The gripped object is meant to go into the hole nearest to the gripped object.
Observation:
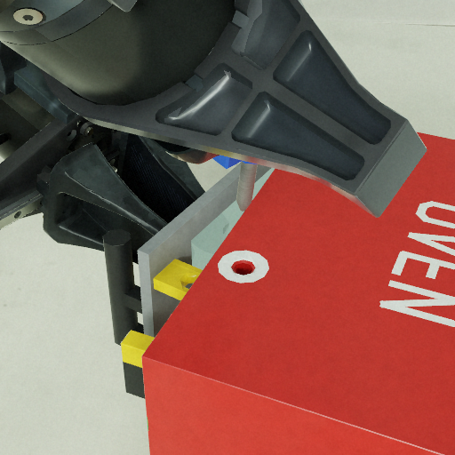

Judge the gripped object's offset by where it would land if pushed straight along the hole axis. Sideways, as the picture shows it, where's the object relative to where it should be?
Too far left
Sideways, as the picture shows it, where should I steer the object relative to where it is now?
Further right
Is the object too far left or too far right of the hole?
left
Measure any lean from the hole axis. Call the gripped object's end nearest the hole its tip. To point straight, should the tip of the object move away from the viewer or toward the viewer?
toward
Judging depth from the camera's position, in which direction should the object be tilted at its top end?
Away from the camera's position
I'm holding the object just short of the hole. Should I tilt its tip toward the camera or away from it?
Toward the camera.
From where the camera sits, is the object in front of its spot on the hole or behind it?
behind
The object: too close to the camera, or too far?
Too far
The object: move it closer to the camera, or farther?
Closer
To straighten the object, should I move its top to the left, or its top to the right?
Top to the left
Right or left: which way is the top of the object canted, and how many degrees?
Right, 5 degrees
